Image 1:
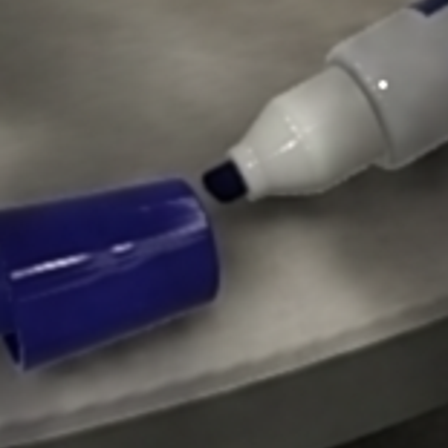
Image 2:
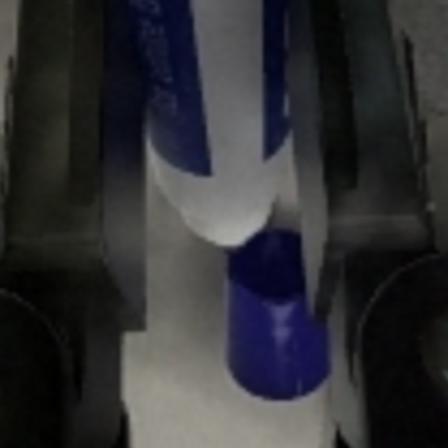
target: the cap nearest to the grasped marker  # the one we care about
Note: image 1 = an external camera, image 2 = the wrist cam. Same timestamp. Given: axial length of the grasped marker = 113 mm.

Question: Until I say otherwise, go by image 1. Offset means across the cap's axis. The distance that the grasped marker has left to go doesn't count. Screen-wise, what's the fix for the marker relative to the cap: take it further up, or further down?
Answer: Take it further down on the screen.
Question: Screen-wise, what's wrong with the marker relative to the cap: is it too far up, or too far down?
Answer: It's too far up on the screen.
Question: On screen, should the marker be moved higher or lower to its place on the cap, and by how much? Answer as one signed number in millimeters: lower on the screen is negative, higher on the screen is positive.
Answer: -5.2 mm
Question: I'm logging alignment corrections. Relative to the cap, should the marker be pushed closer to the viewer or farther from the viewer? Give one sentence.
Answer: It should be pushed closer to the viewer.
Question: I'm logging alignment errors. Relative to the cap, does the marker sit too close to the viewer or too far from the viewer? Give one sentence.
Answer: It sits too far from the viewer.
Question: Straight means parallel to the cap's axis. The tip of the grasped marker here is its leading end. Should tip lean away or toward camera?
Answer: toward
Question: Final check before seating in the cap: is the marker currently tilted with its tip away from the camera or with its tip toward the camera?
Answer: It is tilted with its tip 14° away from the camera.
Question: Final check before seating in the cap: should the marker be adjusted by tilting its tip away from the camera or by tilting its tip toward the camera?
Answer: It should be adjusted by tilting its tip 14° toward the camera.
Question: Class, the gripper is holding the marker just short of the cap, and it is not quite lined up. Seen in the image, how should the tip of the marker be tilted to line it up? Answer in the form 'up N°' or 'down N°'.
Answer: up 11°
